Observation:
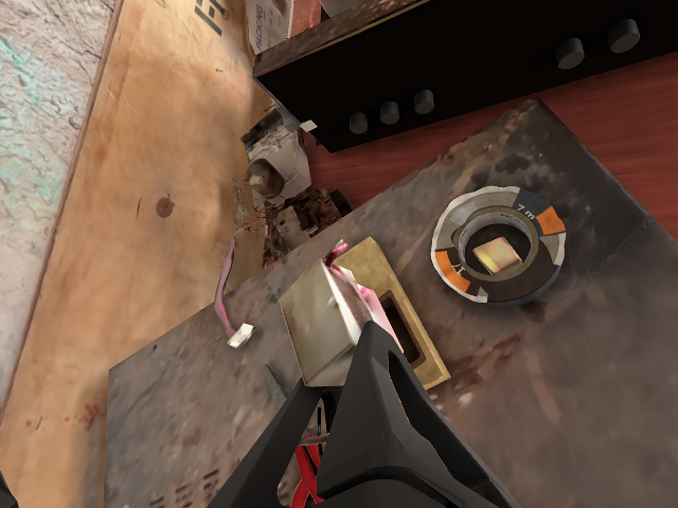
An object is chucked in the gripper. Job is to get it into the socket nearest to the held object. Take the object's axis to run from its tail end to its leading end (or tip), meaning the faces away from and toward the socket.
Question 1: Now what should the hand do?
Swing the object's tail end 5° toward the top of the picture and 6° toward the viewer, pivoting on its leading end. Then guide it straight in.
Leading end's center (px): [373, 332]
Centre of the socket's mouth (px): [388, 336]
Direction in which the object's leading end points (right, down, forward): [0.59, 0.24, 0.77]
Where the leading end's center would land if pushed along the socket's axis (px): [387, 337]
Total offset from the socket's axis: 0.05 cm
